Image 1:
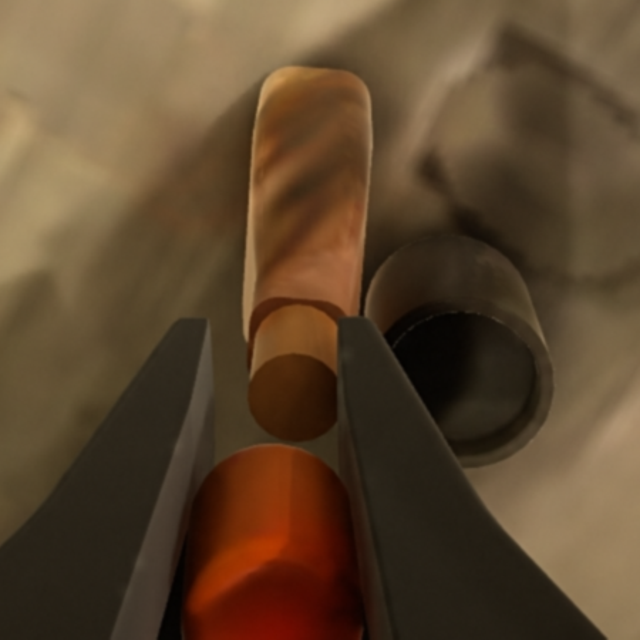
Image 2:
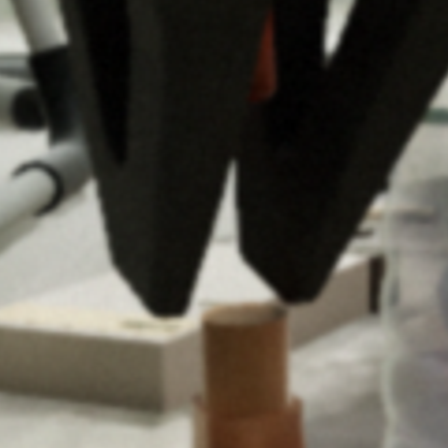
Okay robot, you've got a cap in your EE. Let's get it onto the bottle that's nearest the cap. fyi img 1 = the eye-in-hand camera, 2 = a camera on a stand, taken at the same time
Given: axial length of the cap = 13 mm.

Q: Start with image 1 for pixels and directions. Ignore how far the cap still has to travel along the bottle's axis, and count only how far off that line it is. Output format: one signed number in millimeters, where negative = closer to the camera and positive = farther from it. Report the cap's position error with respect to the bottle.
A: -4.1
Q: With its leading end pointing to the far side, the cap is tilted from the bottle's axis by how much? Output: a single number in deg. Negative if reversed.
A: +7
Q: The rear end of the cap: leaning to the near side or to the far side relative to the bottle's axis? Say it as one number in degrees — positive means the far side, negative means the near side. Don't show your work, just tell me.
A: -7
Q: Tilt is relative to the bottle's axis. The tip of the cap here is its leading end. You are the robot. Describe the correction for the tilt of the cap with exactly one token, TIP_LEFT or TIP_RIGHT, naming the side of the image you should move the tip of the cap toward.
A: TIP_RIGHT
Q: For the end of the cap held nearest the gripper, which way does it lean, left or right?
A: right
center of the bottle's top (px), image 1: (295, 398)
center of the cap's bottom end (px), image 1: (272, 517)
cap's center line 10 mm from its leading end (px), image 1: (272, 602)
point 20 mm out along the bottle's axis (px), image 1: (285, 545)
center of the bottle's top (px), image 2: (244, 313)
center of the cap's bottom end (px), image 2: (215, 99)
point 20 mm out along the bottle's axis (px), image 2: (239, 124)
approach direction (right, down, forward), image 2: [0.02, 1.00, 0.07]
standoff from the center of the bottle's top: 0.0223 m
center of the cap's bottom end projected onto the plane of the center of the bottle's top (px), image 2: (221, 306)
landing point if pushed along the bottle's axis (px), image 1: (285, 358)
